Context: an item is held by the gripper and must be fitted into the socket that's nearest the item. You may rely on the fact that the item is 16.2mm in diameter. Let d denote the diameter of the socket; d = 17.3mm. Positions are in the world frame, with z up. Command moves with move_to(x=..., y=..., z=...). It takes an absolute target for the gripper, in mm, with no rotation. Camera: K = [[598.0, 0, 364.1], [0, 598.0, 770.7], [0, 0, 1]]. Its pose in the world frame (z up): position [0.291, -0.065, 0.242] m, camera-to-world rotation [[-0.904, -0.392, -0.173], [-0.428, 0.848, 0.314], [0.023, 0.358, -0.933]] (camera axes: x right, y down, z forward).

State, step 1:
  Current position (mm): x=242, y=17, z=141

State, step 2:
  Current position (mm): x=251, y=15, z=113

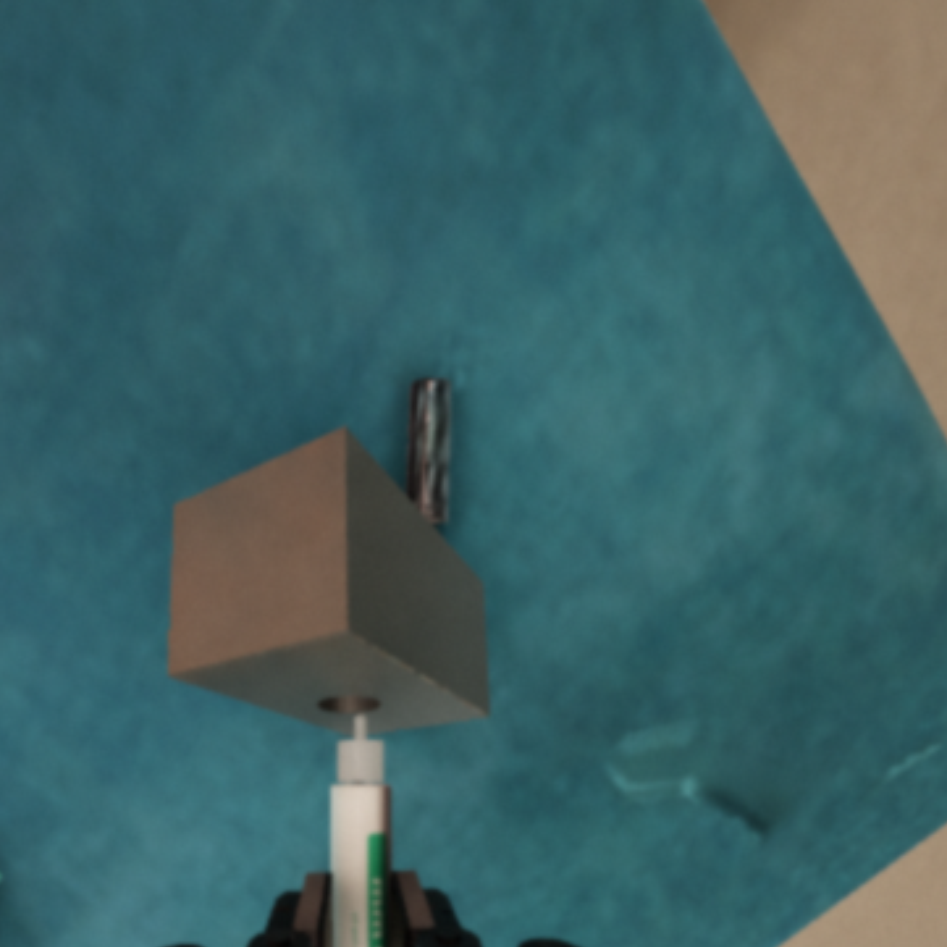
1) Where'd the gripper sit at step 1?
x=242, y=17, z=141
